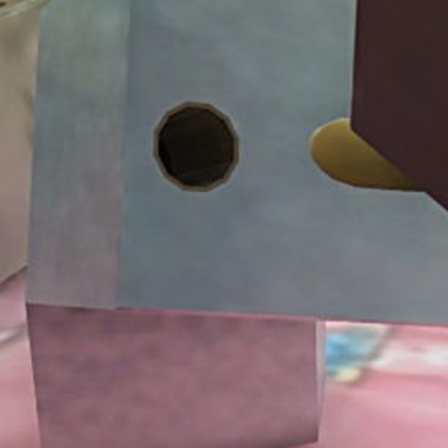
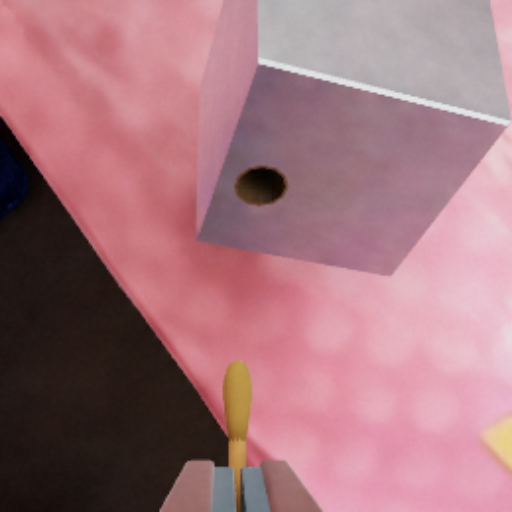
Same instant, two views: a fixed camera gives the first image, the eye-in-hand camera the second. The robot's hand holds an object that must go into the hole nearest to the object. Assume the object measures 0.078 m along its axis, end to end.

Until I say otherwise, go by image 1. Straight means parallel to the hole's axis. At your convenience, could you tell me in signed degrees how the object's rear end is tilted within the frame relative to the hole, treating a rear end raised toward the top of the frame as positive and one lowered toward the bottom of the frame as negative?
-14°

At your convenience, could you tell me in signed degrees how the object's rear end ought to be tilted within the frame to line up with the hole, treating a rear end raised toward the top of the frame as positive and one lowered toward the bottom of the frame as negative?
+14°

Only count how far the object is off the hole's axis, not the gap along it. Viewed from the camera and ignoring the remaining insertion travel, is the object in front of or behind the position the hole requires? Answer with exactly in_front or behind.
in_front
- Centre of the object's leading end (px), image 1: (322, 144)
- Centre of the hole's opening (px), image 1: (196, 146)
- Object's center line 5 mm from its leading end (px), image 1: (359, 153)
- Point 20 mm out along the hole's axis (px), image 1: (281, 120)
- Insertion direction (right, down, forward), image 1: [-0.20, 0.12, 0.97]
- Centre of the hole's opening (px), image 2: (261, 186)
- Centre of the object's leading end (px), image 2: (237, 361)
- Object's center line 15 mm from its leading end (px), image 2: (237, 451)
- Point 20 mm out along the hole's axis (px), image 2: (262, 280)
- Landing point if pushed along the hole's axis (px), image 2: (237, 198)
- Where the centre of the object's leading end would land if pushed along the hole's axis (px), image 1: (165, 181)
